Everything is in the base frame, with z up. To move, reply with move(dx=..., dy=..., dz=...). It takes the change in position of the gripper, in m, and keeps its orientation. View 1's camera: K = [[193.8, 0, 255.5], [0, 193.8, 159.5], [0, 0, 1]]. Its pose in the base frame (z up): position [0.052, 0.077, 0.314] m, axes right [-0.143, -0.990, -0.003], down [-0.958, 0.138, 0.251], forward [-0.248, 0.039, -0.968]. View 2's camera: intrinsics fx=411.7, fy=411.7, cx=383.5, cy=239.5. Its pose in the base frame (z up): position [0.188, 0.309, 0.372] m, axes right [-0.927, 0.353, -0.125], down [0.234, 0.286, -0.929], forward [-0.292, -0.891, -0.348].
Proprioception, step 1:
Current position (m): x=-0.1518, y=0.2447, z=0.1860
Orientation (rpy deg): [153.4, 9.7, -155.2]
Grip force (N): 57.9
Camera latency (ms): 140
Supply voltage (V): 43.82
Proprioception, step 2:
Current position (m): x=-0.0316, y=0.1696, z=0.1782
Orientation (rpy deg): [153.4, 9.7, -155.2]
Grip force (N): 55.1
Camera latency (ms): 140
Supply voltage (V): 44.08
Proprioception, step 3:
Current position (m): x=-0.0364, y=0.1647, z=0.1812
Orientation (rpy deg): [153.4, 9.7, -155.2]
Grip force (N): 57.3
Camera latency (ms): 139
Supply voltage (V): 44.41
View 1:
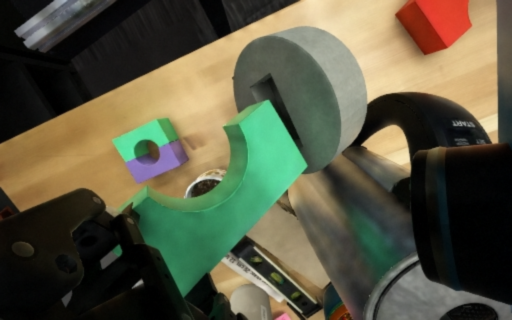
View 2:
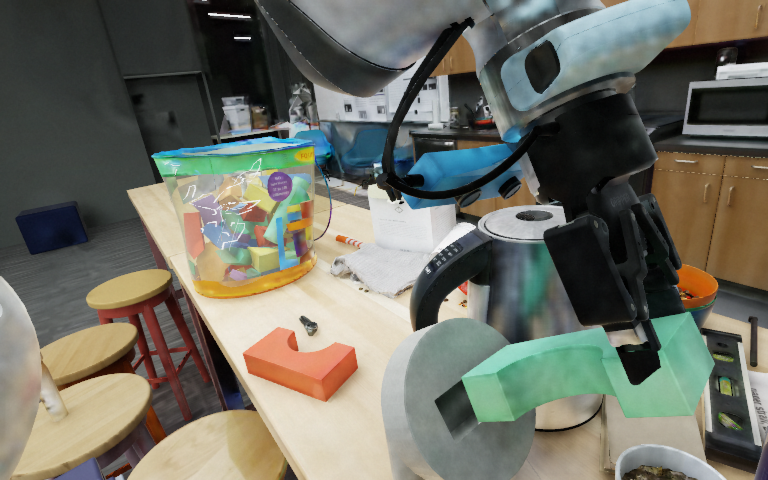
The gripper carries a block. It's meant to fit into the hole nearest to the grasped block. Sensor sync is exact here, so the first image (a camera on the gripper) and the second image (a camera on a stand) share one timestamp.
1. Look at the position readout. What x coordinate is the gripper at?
-0.0364 m
